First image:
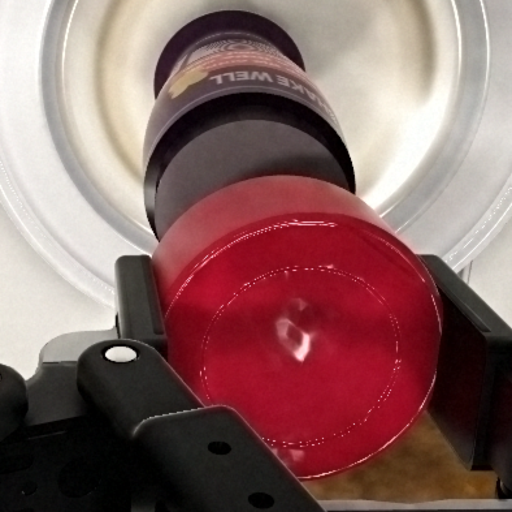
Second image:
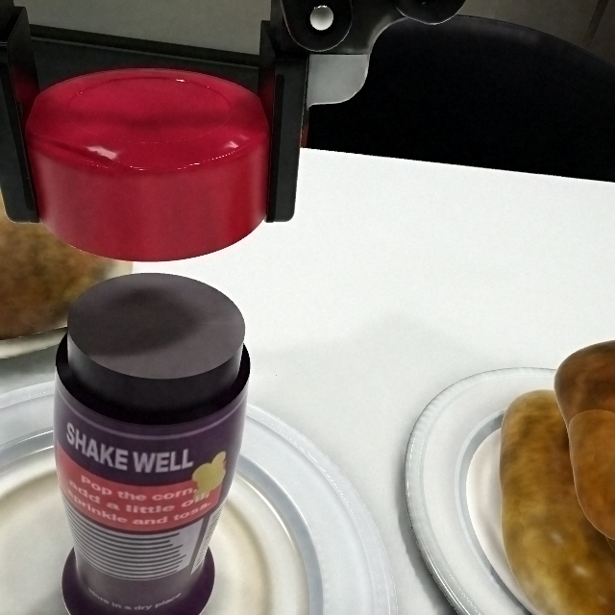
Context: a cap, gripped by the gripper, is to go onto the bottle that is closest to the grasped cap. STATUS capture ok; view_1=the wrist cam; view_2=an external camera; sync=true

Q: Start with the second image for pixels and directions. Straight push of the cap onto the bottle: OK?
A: No. Tilt the cap's back end 6.4° to the right and 3.2° away from the viewer, pivoting on its leading end. Shift the cap 2.3 mm to the right and 4.6 mm toward the viewer. Then slide it straight on.

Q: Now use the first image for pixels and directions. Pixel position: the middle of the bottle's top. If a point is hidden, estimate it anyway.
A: x=252, y=213

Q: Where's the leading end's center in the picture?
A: x=273, y=302

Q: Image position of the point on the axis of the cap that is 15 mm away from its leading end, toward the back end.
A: x=292, y=341

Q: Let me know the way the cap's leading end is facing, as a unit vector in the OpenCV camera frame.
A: [-0.03, -0.30, 0.95]

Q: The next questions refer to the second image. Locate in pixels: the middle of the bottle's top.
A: x=159, y=320

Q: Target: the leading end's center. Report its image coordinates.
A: x=157, y=198

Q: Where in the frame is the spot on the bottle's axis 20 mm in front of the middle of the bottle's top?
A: x=164, y=249

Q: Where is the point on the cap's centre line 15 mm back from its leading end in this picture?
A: x=152, y=134

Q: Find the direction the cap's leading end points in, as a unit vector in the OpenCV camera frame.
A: [-0.08, 0.77, 0.63]

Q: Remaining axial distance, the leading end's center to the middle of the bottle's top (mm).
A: 30.3 mm

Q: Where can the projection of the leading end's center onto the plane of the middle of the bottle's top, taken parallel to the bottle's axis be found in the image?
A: x=150, y=308

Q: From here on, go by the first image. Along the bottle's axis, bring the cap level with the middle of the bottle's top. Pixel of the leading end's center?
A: x=260, y=233

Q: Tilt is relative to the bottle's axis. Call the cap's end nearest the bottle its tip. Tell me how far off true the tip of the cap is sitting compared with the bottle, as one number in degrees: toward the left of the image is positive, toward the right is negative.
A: 7.0°

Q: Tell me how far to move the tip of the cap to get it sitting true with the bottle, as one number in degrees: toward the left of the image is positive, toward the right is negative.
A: -7.0°
